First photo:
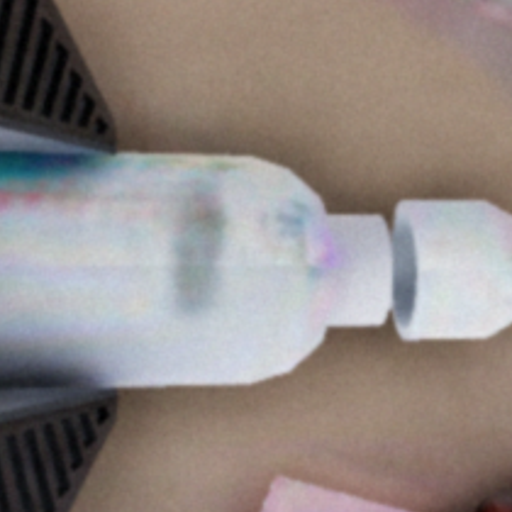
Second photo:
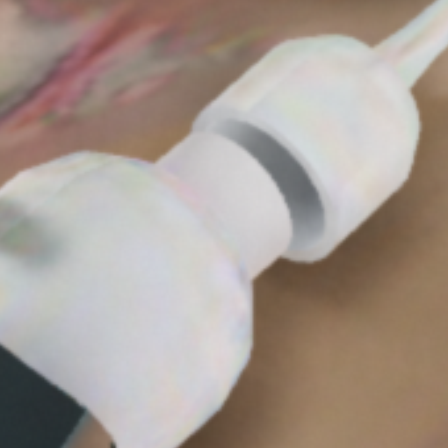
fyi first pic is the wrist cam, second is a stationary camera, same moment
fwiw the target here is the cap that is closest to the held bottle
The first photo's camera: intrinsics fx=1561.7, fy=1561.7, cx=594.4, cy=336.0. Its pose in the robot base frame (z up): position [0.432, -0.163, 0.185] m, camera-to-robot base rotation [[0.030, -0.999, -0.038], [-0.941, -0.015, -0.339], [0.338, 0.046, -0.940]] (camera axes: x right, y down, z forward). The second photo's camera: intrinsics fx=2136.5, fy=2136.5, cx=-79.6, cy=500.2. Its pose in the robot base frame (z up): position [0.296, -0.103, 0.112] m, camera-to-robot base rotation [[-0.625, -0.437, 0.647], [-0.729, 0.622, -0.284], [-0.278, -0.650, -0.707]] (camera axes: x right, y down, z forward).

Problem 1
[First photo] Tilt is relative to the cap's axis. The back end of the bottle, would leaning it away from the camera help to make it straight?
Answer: Yes
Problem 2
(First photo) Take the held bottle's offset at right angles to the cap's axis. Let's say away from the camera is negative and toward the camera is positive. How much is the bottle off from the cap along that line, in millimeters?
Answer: +1.6 mm
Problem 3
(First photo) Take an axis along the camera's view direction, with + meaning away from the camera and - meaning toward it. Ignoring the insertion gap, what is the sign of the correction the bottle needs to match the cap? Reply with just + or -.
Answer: +
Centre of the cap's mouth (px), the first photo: (403, 270)
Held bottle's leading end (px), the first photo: (378, 270)
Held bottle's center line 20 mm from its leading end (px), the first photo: (234, 270)
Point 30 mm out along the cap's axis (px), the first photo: (187, 272)
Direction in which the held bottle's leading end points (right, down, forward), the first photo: [0.93, -0.02, 0.37]
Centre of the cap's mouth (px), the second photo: (262, 185)
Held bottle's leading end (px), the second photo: (234, 195)
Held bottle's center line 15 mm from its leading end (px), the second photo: (133, 279)
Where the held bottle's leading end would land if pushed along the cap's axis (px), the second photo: (258, 173)
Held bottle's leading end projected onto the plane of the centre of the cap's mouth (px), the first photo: (405, 269)
